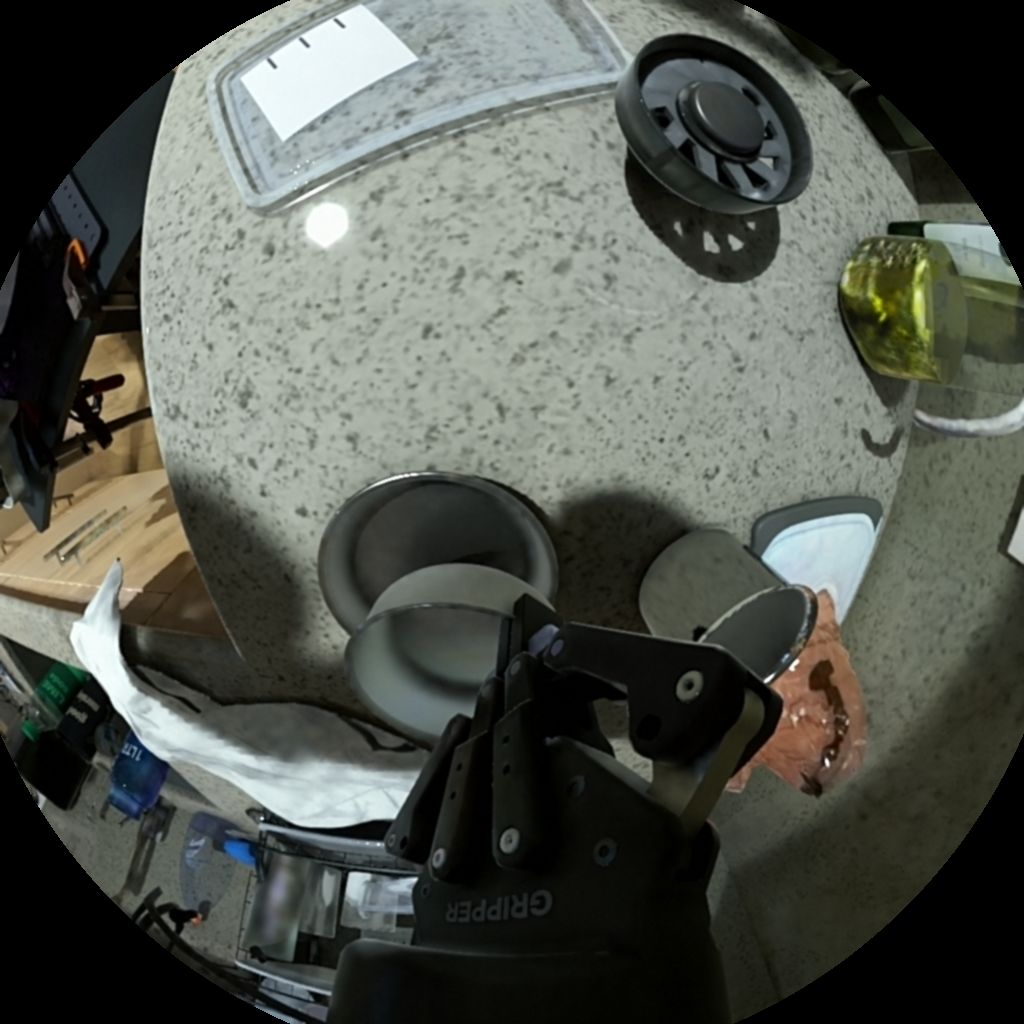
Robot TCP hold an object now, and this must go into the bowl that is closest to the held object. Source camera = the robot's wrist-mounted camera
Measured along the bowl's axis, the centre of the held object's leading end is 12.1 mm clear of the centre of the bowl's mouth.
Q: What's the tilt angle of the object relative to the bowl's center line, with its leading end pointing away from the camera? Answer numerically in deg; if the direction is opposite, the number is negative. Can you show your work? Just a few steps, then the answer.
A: Leading end at (468, 631)
30 mm back along its center line: (462, 674)
If it were straight, that would be at (469, 673)
The difference has a component of 1.5 px away from the camera
At about 1.32 px/mm, that's 1.5 / 1.32 = 1.1 mm
Its rear end leans asin(1.1 / 30) = 2° that way, so its leading end points toward the camera
So: -2

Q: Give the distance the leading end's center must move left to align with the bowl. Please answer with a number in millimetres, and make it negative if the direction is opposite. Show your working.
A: Leading end at (468, 631), bowl at (435, 590)
Gap along the axis ≈ 12.1 mm
Pushed straight in, it lands at (468, 617)
Its miss has a component of 33.7 px right
Scale that way ≈ 1.81 px/mm
Offset = 33.7 / 1.81 = 18.6 mm
So: 18.6

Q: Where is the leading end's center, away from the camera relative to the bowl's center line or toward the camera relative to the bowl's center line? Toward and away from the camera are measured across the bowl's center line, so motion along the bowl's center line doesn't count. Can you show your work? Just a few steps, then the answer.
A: Leading end at (468, 631), bowl at (435, 590)
Gap along the axis ≈ 12.1 mm
Pushed straight in, it lands at (468, 617)
Its miss has a component of 25.3 px away from the camera
Scale that way ≈ 1.4 px/mm
Offset = 25.3 / 1.4 = 18.1 mm
So: Away

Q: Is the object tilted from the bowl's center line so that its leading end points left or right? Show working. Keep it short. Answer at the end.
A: Leading end at (468, 631)
30 mm back along its center line: (462, 674)
If it were straight, that would be at (469, 673)
The difference has a component of 7.3 px left
At about 2.07 px/mm, that's 7.3 / 2.07 = 3.5 mm
Its rear end leans asin(3.5 / 30) = 7° that way, so its leading end points right
So: Right

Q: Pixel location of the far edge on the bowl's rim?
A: (435, 668)

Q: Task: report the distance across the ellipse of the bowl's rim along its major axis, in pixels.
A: 231 px

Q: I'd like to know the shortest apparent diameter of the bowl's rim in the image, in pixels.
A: 188 px

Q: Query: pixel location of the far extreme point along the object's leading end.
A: (465, 682)

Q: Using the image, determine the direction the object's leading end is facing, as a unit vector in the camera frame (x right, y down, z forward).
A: [0.02, -0.45, 0.89]

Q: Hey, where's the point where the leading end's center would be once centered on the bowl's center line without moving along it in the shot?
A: (434, 604)
